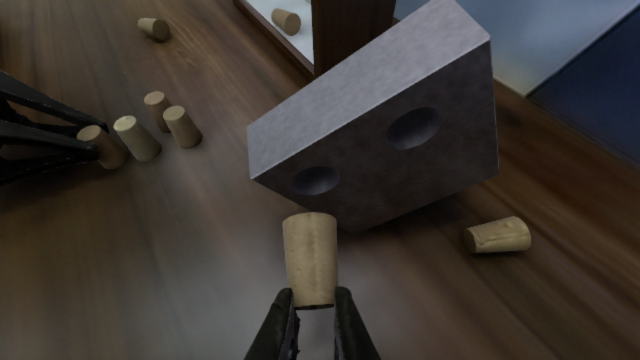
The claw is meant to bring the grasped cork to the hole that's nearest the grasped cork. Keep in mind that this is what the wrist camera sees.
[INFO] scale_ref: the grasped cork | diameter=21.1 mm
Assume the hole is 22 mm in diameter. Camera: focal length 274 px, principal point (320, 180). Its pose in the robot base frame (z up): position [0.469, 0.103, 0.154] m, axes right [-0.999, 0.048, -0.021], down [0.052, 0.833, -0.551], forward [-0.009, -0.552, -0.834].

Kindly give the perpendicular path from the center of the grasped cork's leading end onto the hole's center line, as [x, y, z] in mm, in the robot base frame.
[-5.8, -0.9, -1.7]

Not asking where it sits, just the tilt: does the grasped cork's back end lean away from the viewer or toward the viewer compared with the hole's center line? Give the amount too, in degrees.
away, 3°

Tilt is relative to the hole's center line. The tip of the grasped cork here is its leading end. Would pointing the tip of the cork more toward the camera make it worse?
Yes

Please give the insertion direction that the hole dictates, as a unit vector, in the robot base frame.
[0.15, -0.99, 0.00]

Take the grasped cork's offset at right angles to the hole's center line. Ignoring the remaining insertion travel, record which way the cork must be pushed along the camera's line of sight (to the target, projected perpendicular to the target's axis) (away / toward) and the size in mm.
Away, 2.0 mm

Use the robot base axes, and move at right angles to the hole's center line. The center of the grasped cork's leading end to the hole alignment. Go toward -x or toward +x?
-x

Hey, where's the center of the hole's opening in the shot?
(315, 181)

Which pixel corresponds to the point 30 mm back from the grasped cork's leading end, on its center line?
(314, 306)

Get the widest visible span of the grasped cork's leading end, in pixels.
54 px

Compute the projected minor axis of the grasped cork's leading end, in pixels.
20 px

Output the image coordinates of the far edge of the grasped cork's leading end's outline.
(312, 231)

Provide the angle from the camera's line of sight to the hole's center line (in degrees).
57°

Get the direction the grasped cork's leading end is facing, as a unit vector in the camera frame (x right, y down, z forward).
[-0.08, -0.86, 0.50]

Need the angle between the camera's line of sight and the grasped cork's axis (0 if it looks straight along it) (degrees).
69°

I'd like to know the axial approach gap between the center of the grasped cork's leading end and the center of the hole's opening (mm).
19.4 mm

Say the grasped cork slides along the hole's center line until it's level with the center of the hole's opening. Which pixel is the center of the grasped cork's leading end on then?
(301, 182)

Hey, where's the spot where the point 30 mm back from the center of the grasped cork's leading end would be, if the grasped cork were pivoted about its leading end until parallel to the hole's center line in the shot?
(325, 304)
